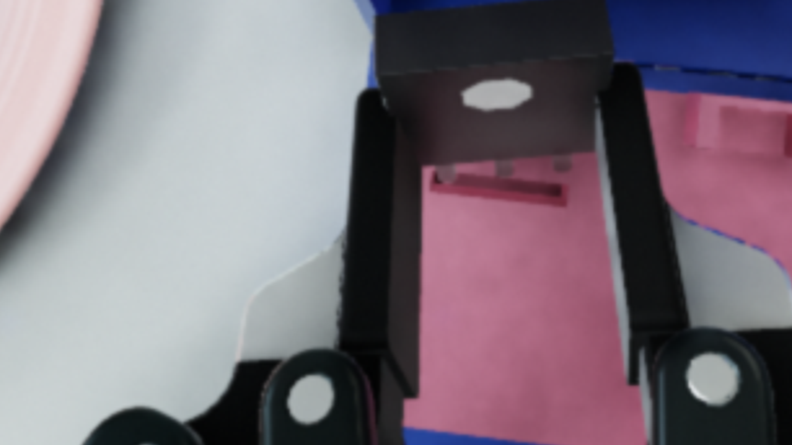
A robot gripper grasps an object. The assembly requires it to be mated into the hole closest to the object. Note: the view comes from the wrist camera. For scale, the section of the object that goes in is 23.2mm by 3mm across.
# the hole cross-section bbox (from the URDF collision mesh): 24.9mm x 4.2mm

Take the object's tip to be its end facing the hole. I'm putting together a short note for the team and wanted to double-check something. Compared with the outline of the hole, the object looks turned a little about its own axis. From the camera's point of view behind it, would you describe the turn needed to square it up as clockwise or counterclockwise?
Clockwise
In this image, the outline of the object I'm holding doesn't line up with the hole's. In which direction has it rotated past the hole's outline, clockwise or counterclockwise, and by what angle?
Counterclockwise, 11°.
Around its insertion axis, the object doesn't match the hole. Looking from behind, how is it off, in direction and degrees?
Counter-clockwise by 11°
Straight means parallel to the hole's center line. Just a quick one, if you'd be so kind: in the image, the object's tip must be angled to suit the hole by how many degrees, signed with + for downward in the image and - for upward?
-25°
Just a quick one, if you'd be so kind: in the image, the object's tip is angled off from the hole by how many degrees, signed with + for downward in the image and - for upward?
+25°
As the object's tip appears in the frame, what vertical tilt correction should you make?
Tip tilted up
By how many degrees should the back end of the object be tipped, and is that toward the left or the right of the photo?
3°, toward the right.
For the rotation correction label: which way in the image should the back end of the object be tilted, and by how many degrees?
Right, 3°
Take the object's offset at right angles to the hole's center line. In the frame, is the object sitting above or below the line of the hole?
Above
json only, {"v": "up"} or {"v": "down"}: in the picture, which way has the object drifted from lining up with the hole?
{"v": "up"}
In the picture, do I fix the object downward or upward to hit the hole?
Fix it downward in the picture.
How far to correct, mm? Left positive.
1.2 mm
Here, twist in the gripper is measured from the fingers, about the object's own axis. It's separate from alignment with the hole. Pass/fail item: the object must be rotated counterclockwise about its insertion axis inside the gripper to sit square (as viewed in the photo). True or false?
False
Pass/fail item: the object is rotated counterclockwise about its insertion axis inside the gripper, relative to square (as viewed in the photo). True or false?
True
